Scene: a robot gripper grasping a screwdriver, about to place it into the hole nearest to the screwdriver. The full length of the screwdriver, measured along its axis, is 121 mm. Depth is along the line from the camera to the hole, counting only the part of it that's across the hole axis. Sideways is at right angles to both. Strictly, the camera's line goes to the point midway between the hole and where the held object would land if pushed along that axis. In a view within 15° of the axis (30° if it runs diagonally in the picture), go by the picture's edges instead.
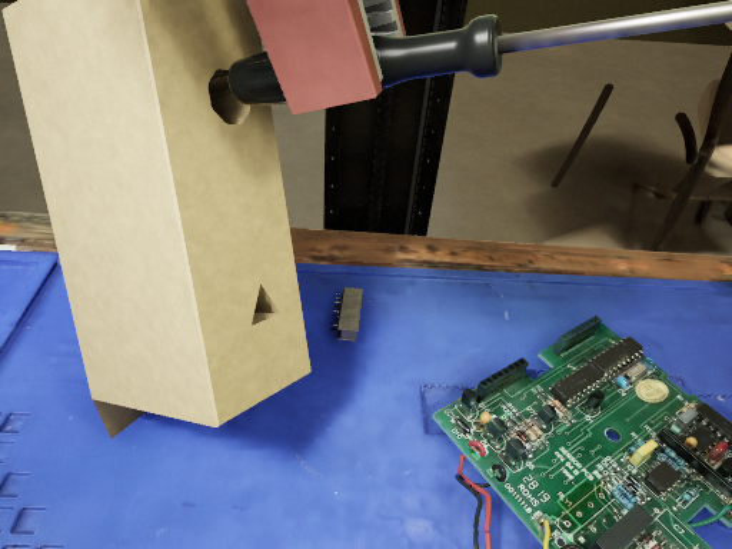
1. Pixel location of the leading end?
(237,83)
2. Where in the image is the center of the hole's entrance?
(230,97)
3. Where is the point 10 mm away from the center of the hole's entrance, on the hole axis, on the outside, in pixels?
(260,89)
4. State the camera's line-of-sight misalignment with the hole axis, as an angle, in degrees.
45°
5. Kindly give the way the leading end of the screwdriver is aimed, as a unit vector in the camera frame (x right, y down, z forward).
[-0.92, -0.02, 0.40]
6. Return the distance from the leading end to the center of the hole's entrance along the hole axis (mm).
3.6 mm
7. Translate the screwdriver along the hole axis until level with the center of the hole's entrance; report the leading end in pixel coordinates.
(226,86)
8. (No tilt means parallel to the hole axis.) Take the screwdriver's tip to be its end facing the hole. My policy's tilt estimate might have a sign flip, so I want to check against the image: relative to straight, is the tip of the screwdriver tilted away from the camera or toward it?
The tip is tilted toward the camera.
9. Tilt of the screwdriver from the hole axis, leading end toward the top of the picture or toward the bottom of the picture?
Up
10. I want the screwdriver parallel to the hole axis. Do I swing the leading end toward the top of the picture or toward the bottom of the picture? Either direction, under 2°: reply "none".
Down
